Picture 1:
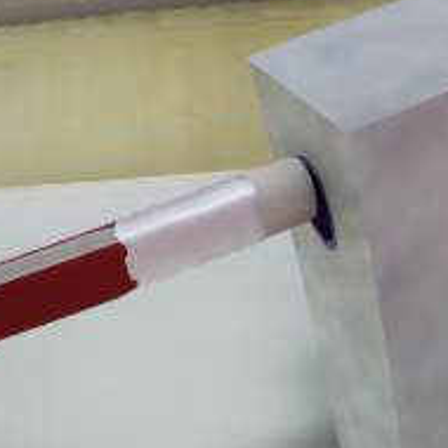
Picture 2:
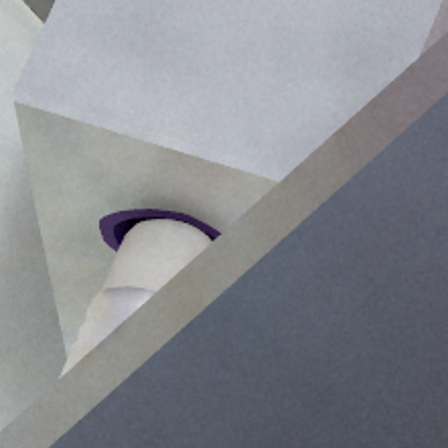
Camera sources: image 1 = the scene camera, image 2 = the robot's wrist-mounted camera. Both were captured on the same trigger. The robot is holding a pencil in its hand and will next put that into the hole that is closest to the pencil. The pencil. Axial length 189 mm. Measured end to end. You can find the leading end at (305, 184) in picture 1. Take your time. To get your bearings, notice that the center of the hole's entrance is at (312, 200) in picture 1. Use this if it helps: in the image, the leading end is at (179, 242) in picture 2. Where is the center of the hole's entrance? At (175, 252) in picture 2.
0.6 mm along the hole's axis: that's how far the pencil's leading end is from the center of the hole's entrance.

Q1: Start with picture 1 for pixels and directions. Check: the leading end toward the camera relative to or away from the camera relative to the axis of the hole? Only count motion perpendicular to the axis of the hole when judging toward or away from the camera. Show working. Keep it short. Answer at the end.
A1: Picture 1: leading end at (305, 184), hole at (312, 200)
Picture 2: leading end at (179, 242), hole at (175, 252)
Let g be the gap along the axis, d the offset away from picture 1's camera, and s the offset downward in picture 1
s ≈ -1.8 mm
In picture 1 it looks 0.0 mm out along the axis: 0.96 g + 0.27 d = 0.0
In picture 2 it looks 0.0 mm across the axis (right is positive): -0.67 d + 0.74 s = 0.0
Solving: g = 0.6 mm, d = -2.0 mm
Final answer: toward
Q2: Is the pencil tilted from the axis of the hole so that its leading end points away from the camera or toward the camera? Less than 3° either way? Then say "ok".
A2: ok
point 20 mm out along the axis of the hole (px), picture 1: (126, 276)
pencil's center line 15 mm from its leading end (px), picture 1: (162, 238)
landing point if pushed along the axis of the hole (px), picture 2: (182, 235)
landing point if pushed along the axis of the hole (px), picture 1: (310, 181)
